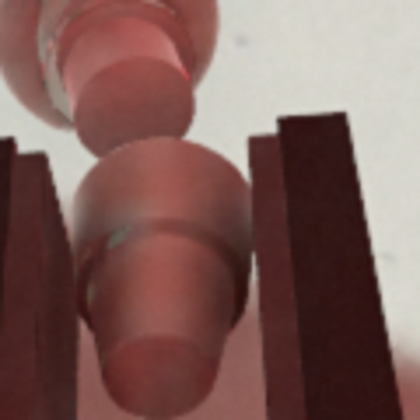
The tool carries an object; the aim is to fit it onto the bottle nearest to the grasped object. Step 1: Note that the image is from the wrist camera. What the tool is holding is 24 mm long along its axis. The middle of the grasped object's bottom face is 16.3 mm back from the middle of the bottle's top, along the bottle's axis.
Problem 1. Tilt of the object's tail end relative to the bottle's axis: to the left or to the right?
Left
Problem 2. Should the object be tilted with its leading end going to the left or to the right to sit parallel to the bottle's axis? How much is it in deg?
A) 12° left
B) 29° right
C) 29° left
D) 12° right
A
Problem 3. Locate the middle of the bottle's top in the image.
(135,112)
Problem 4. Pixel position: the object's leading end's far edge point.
(187,290)
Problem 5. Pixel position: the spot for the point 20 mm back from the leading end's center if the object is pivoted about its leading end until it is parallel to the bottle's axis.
(204,340)
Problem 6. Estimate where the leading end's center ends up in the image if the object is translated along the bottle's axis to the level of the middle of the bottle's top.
(138,134)
